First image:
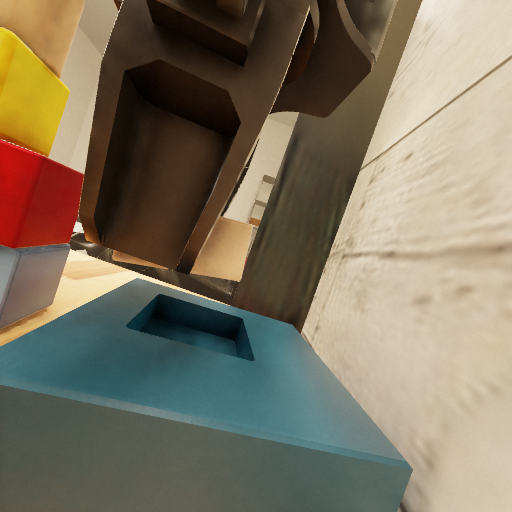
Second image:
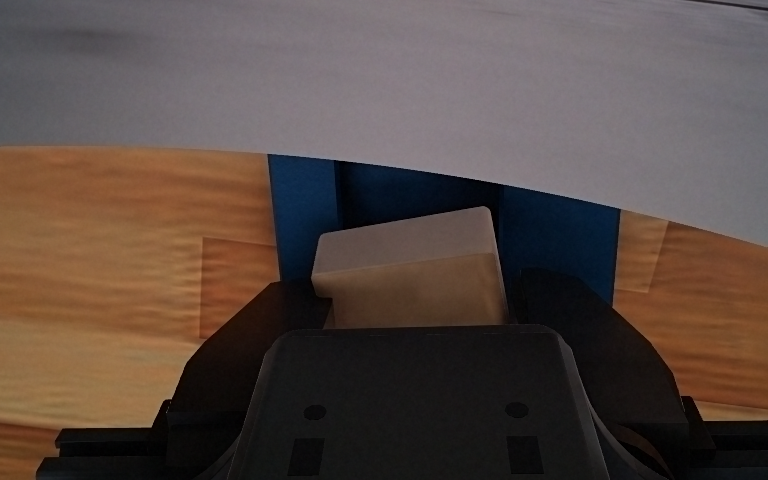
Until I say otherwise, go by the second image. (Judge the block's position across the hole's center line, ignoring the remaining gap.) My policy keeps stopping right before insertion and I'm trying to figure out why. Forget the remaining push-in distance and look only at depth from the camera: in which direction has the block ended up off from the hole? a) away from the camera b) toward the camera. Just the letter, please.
a
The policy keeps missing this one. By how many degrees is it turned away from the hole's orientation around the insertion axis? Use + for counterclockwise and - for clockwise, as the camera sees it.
10°
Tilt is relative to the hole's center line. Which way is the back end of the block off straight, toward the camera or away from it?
Away from the camera, by 7°.
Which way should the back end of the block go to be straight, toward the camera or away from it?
Toward the camera, by 7°.
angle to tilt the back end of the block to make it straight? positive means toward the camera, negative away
+7°
